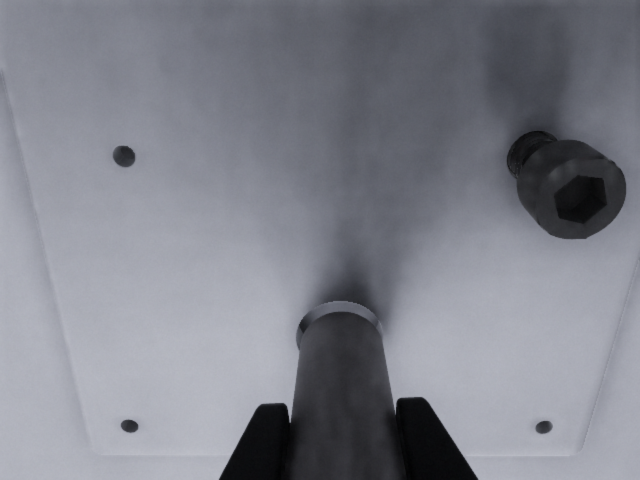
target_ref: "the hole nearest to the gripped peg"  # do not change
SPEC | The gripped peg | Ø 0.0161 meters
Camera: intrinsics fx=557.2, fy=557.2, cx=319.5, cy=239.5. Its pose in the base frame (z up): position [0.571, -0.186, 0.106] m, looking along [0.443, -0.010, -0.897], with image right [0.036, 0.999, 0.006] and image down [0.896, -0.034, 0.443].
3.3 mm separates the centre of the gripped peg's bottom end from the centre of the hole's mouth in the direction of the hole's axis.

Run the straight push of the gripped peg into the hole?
Not yet. Swing the gripped peg's rear end 9.9° farther from the camera, pivoting on its leading end. Then push it straight in.
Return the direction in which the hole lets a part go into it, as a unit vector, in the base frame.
[0.00, 0.00, -1.00]
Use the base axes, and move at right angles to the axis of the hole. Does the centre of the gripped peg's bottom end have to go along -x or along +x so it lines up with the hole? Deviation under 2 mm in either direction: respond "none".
none
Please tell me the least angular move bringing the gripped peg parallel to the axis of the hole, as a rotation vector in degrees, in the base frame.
[-1, 10, 0]
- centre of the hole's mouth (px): [339, 338]
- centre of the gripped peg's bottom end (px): [341, 348]
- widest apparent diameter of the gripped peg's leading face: 83 px
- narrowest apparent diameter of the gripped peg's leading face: 74 px
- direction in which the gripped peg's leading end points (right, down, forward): [0.03, -0.28, 0.96]
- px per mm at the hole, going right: 5.0
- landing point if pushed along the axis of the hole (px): [340, 338]
